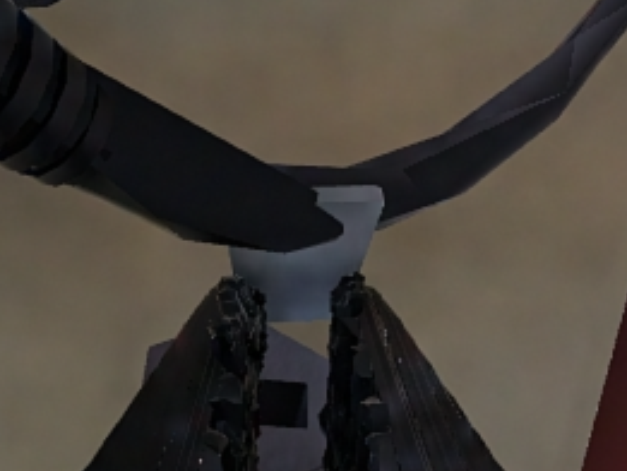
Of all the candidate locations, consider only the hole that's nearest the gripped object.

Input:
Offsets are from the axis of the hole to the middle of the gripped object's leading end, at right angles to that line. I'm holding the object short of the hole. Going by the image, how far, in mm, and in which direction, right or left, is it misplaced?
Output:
4 mm, right
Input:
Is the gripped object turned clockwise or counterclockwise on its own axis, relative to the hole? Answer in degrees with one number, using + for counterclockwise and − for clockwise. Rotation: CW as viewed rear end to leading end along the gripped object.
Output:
6
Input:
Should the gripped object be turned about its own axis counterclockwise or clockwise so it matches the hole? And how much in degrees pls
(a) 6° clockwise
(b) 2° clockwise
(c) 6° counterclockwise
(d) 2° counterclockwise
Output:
a
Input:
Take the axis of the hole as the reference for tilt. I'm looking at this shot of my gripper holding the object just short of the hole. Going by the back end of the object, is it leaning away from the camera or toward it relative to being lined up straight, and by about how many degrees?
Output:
Toward the camera, 23°
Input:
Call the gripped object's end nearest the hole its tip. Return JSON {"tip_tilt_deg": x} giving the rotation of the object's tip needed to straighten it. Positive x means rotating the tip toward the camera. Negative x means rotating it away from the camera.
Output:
{"tip_tilt_deg": 23}
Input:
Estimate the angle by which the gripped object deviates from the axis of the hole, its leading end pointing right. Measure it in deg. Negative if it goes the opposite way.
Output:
3
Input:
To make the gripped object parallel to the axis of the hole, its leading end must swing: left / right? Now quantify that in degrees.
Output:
left, 3°
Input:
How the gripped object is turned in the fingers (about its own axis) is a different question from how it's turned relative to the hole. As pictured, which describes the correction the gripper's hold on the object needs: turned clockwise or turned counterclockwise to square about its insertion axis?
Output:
It needs to be turned clockwise.
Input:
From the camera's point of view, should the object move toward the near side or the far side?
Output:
Toward the near side.
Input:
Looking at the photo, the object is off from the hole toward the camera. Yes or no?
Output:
No
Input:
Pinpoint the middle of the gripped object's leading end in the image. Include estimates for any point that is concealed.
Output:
(293, 316)
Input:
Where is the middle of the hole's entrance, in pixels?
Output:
(241, 400)
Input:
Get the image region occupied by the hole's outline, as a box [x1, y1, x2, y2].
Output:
[169, 371, 308, 429]
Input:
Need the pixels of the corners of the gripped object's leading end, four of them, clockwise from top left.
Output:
(241, 313), (342, 307), (343, 319), (242, 325)
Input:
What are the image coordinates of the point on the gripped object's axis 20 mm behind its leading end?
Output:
(299, 251)
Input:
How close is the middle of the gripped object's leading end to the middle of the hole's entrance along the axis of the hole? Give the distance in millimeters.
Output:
19 mm
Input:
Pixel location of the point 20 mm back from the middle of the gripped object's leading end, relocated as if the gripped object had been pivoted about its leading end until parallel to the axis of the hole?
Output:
(324, 186)
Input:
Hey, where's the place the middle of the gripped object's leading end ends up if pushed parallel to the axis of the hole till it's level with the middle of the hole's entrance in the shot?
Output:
(272, 401)
